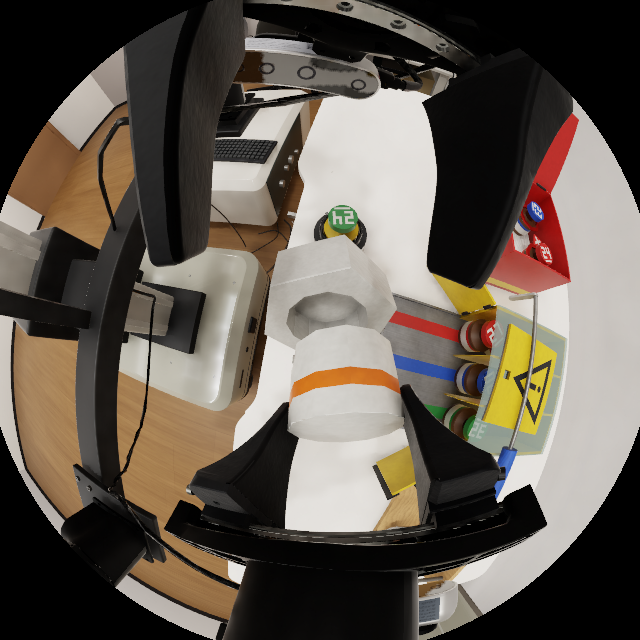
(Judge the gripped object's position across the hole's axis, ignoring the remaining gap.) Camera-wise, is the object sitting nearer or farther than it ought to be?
nearer
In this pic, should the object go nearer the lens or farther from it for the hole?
Farther
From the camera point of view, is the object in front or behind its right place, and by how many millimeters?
In front, 12.6 mm
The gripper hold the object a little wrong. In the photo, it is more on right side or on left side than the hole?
Right side
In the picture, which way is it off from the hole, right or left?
right
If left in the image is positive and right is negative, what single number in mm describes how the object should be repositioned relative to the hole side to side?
+9.1 mm
